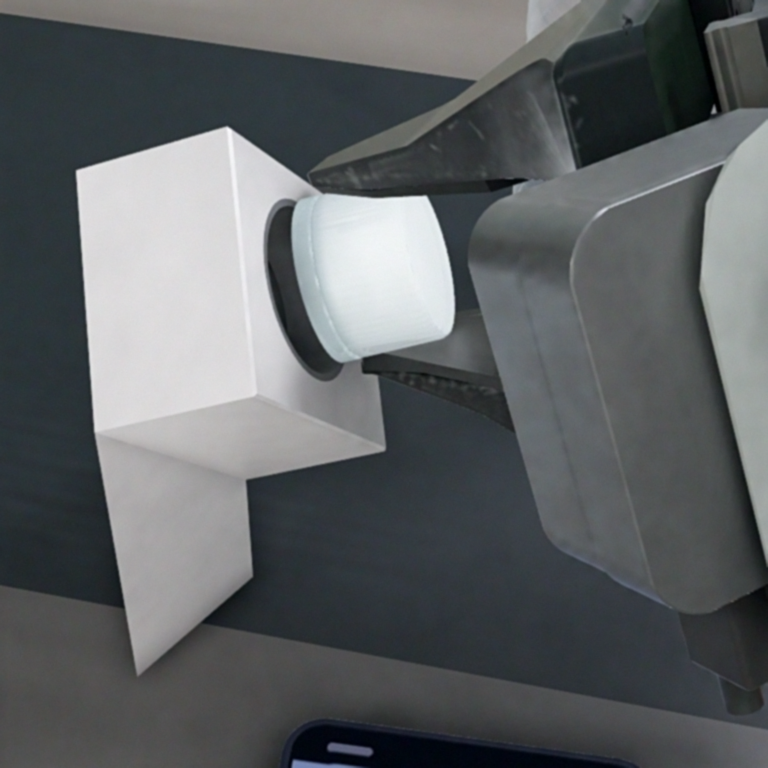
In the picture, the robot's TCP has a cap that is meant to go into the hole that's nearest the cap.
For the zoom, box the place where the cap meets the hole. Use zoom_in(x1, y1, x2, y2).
zoom_in(210, 130, 490, 410)
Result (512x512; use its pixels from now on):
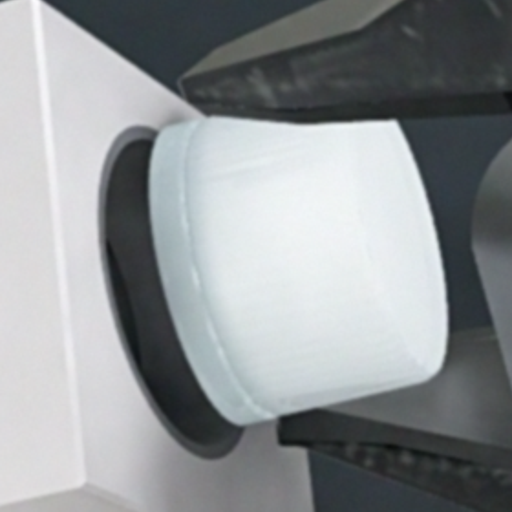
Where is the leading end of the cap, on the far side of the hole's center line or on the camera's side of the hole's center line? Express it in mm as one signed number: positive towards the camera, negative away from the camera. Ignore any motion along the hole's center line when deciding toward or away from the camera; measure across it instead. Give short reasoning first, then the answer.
Leading end at (209, 275), hole at (179, 292)
Gap along the axis ≈ 3.0 mm
Pushed straight in, it lands at (182, 282)
Its miss has a component of 6.3 px away from the camera
Scale that way ≈ 3.7 px/mm
Offset = 6.3 / 3.7 = 1.7 mm
Answer: -1.7
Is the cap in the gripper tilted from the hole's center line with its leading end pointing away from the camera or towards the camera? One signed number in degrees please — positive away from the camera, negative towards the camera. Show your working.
If it were straight, the cap would be seen about 68° from end-on
It's seen about 73° from end-on
Its rear end leans 73 - 68 = 5° away from the camera, so its leading end points towards the camera
Answer: -5
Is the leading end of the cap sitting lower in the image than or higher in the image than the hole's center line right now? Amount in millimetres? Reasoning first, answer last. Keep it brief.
Leading end at (209, 275), hole at (179, 292)
Gap along the axis ≈ 3.0 mm
Pushed straight in, it lands at (182, 282)
Its miss has a component of 9.1 px up in the image
Scale that way ≈ 9.76 px/mm
Offset = 9.1 / 9.76 = 0.9 mm
Answer: Higher, 0.9 mm
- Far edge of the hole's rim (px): (235, 278)
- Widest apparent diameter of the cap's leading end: 308 px
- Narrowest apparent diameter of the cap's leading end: 91 px
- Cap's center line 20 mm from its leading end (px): (394, 230)
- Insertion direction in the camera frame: [-0.91, 0.20, 0.35]
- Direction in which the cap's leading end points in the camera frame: [-0.94, 0.21, 0.27]
